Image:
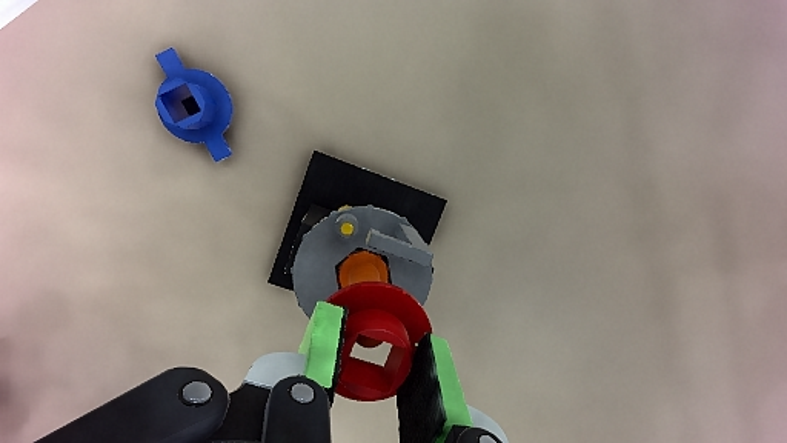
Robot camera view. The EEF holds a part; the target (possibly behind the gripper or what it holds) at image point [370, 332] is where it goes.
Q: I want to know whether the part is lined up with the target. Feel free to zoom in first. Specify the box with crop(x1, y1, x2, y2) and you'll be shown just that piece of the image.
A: crop(240, 243, 440, 443)
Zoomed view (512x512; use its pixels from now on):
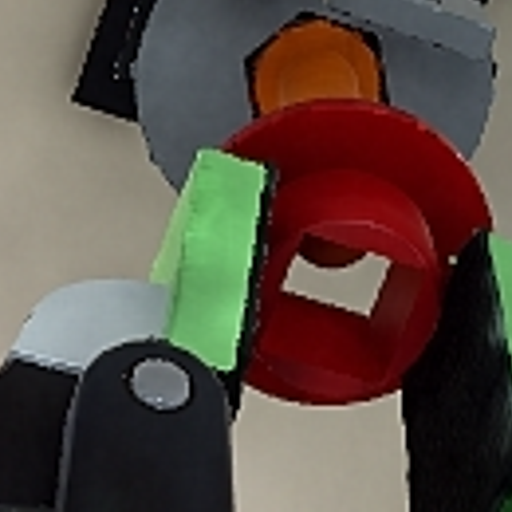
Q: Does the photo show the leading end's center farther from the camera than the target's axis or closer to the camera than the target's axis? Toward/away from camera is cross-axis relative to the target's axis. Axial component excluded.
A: farther
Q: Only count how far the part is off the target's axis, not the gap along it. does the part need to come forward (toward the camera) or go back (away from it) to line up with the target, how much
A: forward, 2.1 mm
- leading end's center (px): (335, 246)
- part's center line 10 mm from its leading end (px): (339, 284)
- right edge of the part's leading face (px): (489, 225)
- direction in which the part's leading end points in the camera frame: [-0.11, -0.18, 0.98]
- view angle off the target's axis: 26 deg
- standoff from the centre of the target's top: 0.4 mm
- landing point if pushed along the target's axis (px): (335, 245)
